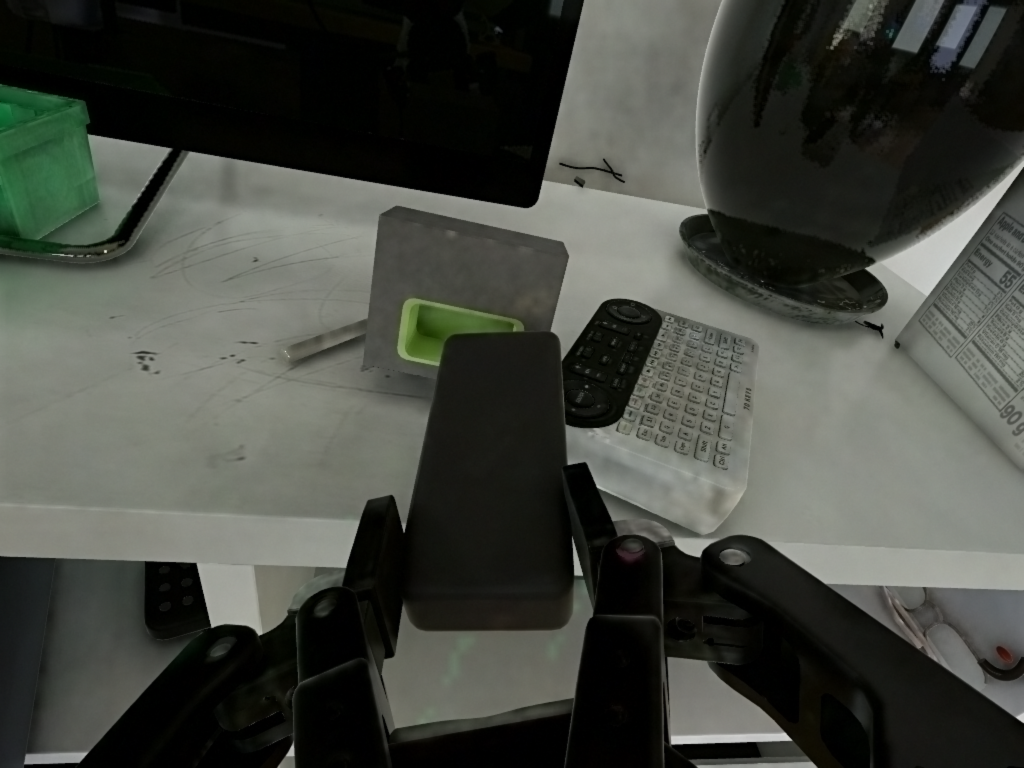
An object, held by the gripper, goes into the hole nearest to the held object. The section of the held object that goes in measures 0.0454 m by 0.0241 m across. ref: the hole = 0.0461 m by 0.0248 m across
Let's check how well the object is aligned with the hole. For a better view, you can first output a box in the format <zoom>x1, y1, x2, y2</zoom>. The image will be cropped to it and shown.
<zoom>240, 240, 680, 680</zoom>
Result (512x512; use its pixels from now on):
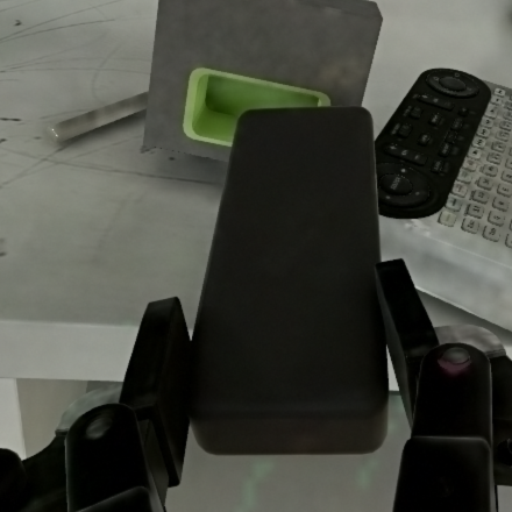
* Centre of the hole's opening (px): (256, 116)
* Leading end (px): (306, 130)
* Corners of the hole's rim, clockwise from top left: (199, 71), (324, 97), (310, 158), (190, 134)
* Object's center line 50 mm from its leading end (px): (299, 236)
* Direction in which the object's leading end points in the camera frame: [0.03, -0.66, 0.75]
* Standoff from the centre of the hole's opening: 17 mm
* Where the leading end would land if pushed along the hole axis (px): (308, 114)
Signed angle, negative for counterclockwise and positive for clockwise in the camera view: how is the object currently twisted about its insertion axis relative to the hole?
-15.0°
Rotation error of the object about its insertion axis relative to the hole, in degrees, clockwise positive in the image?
-15.0
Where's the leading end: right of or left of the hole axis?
Right
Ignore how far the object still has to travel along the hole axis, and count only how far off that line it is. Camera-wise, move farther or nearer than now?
Farther
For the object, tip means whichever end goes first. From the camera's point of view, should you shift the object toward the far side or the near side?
The far side
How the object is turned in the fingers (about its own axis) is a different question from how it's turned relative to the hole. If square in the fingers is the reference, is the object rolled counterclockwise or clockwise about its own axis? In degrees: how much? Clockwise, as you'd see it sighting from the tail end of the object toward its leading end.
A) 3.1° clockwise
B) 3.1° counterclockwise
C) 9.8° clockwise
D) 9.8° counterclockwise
A
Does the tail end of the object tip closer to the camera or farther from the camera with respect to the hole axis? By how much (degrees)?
Farther, 16.9°
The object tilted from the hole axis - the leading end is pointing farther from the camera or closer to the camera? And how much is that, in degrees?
Closer, 16.9°
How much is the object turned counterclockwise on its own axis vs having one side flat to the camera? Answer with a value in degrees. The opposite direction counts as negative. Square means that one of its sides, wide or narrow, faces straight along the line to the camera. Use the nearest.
7.0
